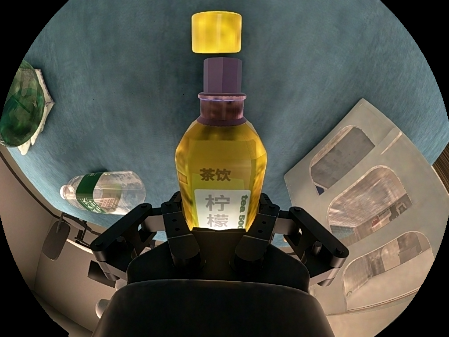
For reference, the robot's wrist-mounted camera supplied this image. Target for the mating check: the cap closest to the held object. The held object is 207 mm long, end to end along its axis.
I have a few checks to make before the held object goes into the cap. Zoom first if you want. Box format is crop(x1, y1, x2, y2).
crop(110, 0, 280, 170)
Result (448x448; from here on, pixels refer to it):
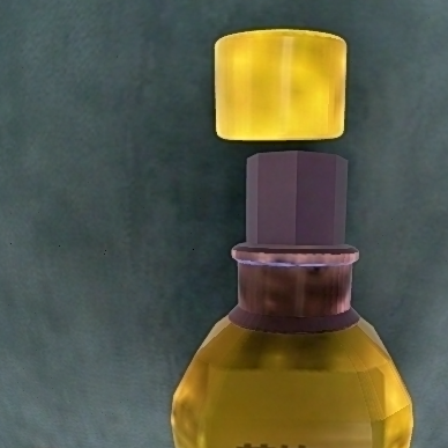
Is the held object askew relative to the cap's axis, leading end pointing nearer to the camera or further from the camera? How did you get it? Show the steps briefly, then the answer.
Leading end at [297, 157]
50 mm back along its center line: [293, 346]
If it were straight, that would be at [295, 326]
The difference has a component of 24.8 px nearer to the camera
At about 1.88 px/mm, that's 24.8 / 1.88 = 13.2 mm
Its rear end leans asin(13.2 / 50) = 15° that way, so its leading end points further from the camera
Answer: Further
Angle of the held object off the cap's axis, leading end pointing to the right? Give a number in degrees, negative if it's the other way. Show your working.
Leading end at [297, 157]
50 mm back along its center line: [293, 346]
If it were straight, that would be at [295, 326]
The difference has a component of 2.3 px to the left
At about 3.53 px/mm, that's 2.3 / 3.53 = 0.7 mm
Its rear end leans asin(0.7 / 50) = 1° that way, so its leading end points to the right
Answer: 1
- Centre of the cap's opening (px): [279, 135]
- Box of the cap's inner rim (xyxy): [225, 131, 334, 140]
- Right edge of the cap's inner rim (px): [334, 136]
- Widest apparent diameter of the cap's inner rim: 109 px
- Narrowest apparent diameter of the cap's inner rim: 9 px
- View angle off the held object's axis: 83°
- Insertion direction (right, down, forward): [0.02, -0.68, -0.74]
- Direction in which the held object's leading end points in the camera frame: [0.02, -0.85, -0.53]
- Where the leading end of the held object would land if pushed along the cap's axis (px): [297, 134]
